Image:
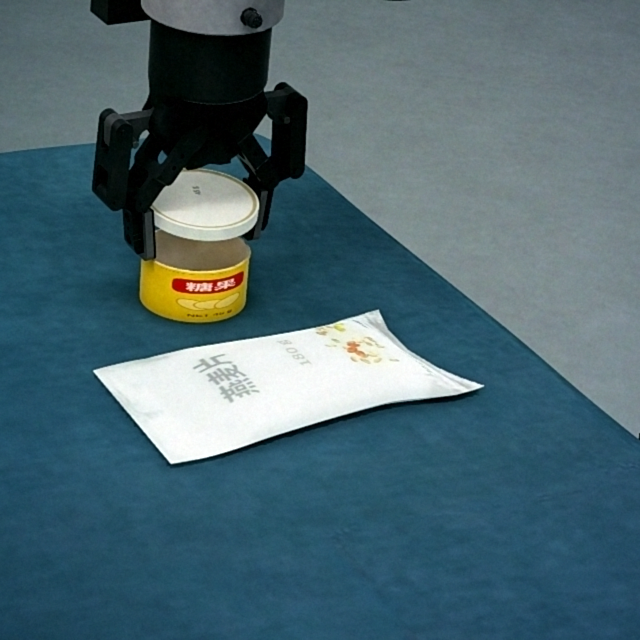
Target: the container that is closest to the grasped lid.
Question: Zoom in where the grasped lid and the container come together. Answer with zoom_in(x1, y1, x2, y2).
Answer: zoom_in(100, 100, 340, 340)
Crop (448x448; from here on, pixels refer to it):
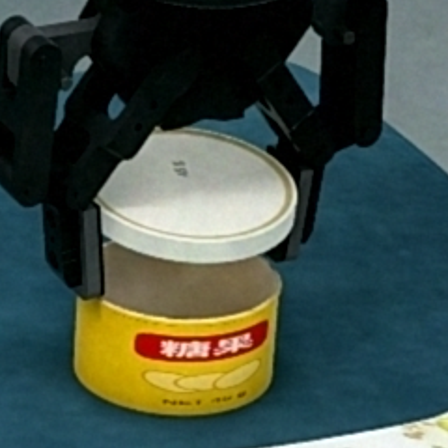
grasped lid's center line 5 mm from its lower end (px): (187, 192)
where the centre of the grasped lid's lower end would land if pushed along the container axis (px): (181, 276)
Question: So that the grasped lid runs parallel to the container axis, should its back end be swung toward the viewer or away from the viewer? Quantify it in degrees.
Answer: 7° away
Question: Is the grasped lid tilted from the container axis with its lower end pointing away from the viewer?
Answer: yes
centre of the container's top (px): (179, 275)
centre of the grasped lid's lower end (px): (186, 204)
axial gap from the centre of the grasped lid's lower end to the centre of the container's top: 27.9 mm
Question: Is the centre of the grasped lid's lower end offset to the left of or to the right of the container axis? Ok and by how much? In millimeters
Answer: 0.8 mm right
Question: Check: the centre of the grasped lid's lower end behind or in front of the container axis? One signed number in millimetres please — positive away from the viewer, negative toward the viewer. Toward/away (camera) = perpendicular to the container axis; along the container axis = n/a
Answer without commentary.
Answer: -0.6
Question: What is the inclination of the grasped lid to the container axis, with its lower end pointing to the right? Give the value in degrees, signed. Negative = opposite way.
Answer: -3
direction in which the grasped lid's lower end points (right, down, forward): [-0.14, 0.82, 0.56]
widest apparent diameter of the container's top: 205 px
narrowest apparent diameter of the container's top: 88 px
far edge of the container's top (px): (181, 232)
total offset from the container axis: 1.0 mm
